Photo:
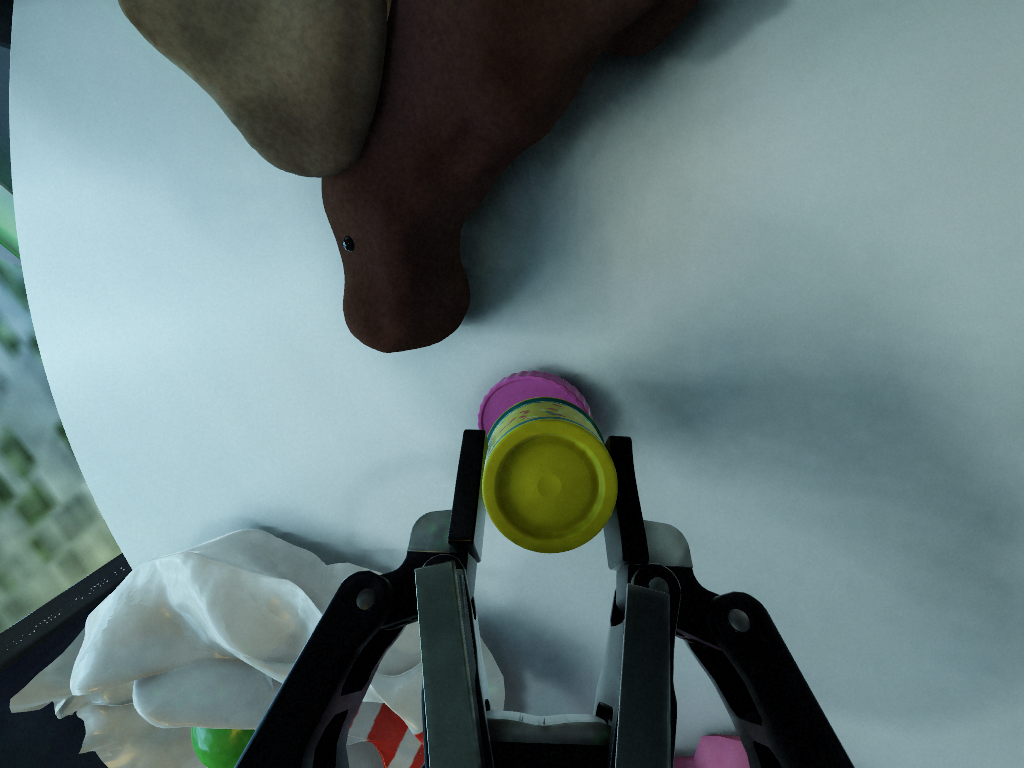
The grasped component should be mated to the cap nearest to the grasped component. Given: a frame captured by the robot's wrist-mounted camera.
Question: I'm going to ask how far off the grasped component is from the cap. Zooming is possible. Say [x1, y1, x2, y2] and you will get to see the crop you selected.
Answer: [350, 280, 700, 630]
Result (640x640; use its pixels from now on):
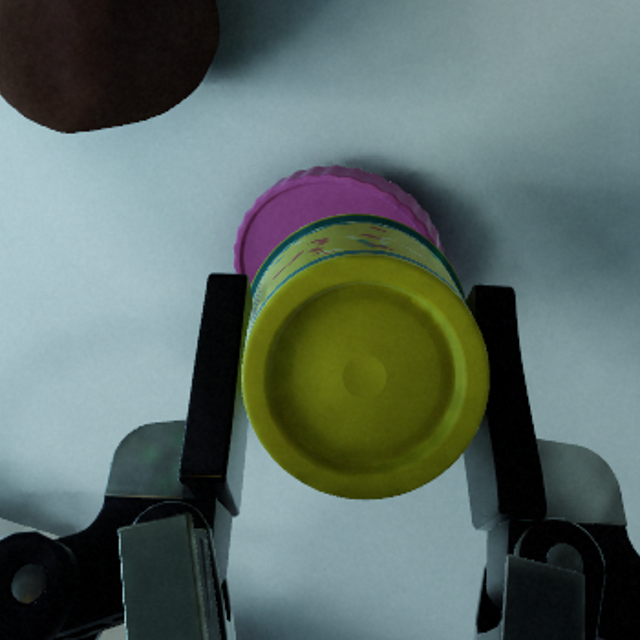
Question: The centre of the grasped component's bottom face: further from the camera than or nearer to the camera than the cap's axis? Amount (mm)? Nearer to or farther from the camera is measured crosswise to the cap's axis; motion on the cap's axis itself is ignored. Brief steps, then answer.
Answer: Leading end at [354, 321], cap at [334, 271]
Gap along the axis ≈ 22.4 mm
Pushed straight on, it lands at [374, 270]
Its miss has a component of 17.4 px nearer to the camera
Scale that way ≈ 3.47 px/mm
Offset = 17.4 / 3.47 = 5.0 mm
=> 5.0 mm nearer
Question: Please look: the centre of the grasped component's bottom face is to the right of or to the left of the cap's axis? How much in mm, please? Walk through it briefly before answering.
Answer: Leading end at [354, 321], cap at [334, 271]
Gap along the axis ≈ 22.4 mm
Pushed straight on, it lands at [374, 270]
Its miss has a component of 36.1 px to the right
Scale that way ≈ 4.12 px/mm
Offset = 36.1 / 4.12 = 8.8 mm
=> 8.8 mm right
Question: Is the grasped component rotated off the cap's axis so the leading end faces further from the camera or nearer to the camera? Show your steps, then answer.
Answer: Leading end at [354, 321]
30 mm back along its center line: [360, 352]
If it were straight, that would be at [318, 413]
The difference has a component of 60.3 px nearer to the camera
At about 4.42 px/mm, that's 60.3 / 4.42 = 13.6 mm
Its rear end leans asin(13.6 / 30) = 27° that way, so its leading end points further from the camera
=> Further
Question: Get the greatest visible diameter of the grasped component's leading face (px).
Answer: 220
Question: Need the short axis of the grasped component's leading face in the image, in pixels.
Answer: 215
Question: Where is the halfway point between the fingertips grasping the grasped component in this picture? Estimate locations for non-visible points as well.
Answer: [359, 295]
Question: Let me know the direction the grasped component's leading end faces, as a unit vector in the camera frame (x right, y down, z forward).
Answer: [0.05, 0.00, 1.00]
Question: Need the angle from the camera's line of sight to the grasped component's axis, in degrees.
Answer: 10
